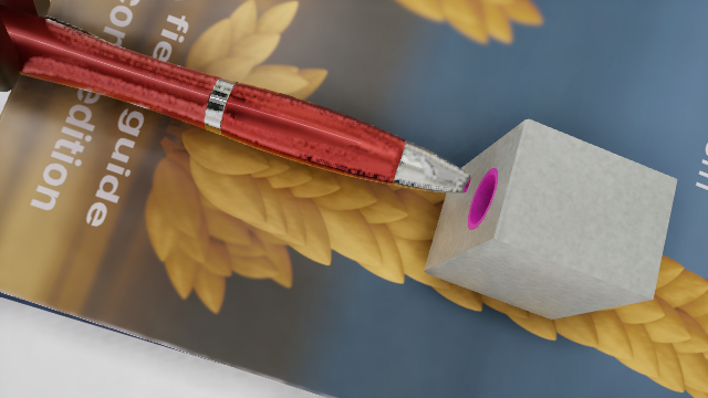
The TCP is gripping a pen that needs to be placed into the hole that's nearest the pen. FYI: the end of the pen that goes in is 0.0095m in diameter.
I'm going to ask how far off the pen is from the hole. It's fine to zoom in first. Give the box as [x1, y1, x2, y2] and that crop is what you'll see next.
[310, 50, 550, 290]
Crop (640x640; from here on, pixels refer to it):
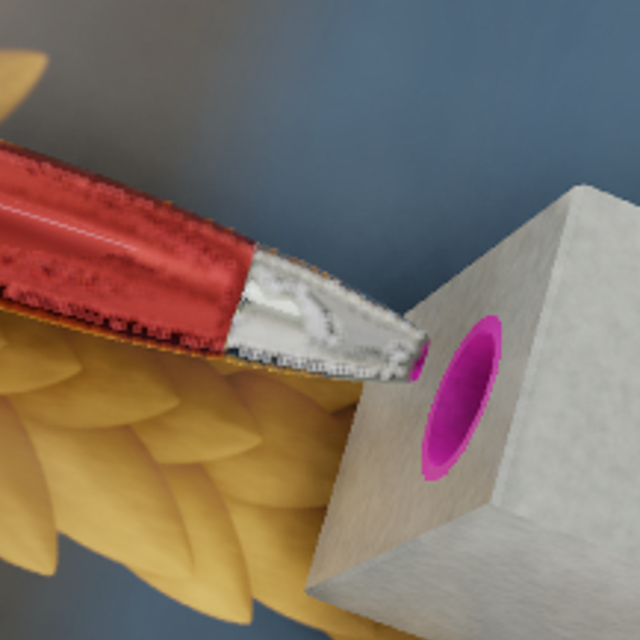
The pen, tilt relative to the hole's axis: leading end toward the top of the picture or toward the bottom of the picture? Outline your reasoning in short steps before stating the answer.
Leading end at (423, 359)
30 mm back along its center line: (62, 244)
If it were straight, that would be at (70, 222)
The difference has a component of 23.7 px toward the bottom of the picture
At about 12.79 px/mm, that's 23.7 / 12.79 = 1.9 mm
Its rear end leans asin(1.9 / 30) = 4° that way, so its leading end points toward the top of the picture
So: Up
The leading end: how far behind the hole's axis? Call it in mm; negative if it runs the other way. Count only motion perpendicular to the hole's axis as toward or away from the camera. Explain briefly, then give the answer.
Leading end at (423, 359), hole at (460, 398)
Gap along the axis ≈ 3.1 mm
Pushed straight in, it lands at (459, 373)
Its miss has a component of 10.4 px away from the viewer
Scale that way ≈ 3.61 px/mm
Offset = 10.4 / 3.61 = 2.9 mm
So: 2.9
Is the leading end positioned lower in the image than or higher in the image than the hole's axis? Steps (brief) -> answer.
Leading end at (423, 359), hole at (460, 398)
Gap along the axis ≈ 3.1 mm
Pushed straight in, it lands at (459, 373)
Its miss has a component of 22.5 px toward the top of the picture
Scale that way ≈ 12.75 px/mm
Offset = 22.5 / 12.75 = 1.8 mm
So: Higher
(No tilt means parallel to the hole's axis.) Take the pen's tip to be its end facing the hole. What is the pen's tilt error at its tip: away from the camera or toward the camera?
The tip is off by 10° toward the camera.
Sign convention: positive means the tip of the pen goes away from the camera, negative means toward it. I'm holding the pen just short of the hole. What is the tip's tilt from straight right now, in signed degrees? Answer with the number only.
-10
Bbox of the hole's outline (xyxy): [428, 329, 494, 466]
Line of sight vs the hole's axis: 74 deg
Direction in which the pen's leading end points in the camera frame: [0.95, 0.31, -0.04]
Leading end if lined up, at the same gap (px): (424, 384)
